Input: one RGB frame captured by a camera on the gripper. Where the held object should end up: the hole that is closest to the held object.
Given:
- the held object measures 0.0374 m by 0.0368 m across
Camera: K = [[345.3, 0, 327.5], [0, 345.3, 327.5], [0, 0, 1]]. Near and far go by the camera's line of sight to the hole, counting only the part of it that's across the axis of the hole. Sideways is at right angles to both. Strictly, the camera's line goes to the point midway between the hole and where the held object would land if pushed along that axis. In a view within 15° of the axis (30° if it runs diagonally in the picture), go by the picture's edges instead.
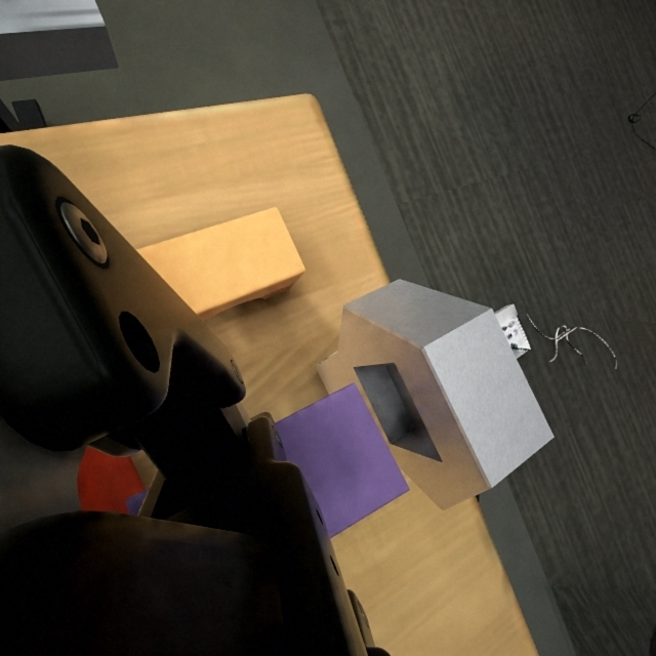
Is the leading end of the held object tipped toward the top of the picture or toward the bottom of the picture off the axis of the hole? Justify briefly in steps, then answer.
Leading end at (368, 432)
20 mm back along its center line: (320, 459)
If it were straight, that would be at (322, 461)
The difference has a component of 3.2 px toward the top of the picture
At about 2.98 px/mm, that's 3.2 / 2.98 = 1.1 mm
Its tail end leans asin(1.1 / 20) = 3° that way, so its leading end points toward the bottom of the picture
Final answer: down
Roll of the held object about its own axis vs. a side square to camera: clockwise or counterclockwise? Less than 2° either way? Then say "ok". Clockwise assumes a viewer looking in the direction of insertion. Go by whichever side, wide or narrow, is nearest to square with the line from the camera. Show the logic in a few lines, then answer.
Across its leading end, its midline runs from (345, 387) to (393, 480)
Square to the camera, that would run from (345, 388) to (395, 481)
So it's rolled about 7° clockwise
Final answer: clockwise
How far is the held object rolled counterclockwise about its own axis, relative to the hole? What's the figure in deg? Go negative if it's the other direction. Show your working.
Across its leading end, its midline runs from (345, 387) to (393, 480)
Matched to the hole, that would run from (347, 387) to (390, 478)
So it's rolled about 11° counterclockwise
Final answer: 11
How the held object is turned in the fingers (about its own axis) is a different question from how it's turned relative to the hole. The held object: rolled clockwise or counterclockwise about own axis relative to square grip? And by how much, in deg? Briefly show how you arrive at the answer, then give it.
Across its leading end, its midline runs from (345, 387) to (393, 480)
Square in the fingers, that would run from (348, 387) to (389, 477)
So it's rolled about 14° counterclockwise
Final answer: 14° counterclockwise
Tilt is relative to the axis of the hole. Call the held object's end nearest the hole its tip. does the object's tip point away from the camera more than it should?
no
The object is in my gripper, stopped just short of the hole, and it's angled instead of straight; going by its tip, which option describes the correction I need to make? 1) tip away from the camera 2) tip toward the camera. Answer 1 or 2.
1
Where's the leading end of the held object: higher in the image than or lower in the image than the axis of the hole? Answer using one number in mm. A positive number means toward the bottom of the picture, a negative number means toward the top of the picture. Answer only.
3.0
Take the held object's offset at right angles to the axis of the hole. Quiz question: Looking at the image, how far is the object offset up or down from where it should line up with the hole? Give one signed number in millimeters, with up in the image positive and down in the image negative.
-3.0 mm
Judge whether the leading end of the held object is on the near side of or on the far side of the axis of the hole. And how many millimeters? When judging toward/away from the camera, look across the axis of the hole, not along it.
2.9 mm to the near side
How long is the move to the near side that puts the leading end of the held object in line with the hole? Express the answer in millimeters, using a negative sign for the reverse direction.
-2.9
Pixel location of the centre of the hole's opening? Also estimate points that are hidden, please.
(391, 408)
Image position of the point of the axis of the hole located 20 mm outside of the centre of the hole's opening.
(349, 434)
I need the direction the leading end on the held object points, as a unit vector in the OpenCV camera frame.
[0.89, -0.42, 0.21]
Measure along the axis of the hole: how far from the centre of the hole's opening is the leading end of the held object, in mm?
14.0 mm
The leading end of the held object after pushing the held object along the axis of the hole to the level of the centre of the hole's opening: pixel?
(398, 413)
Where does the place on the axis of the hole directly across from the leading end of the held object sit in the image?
(362, 426)
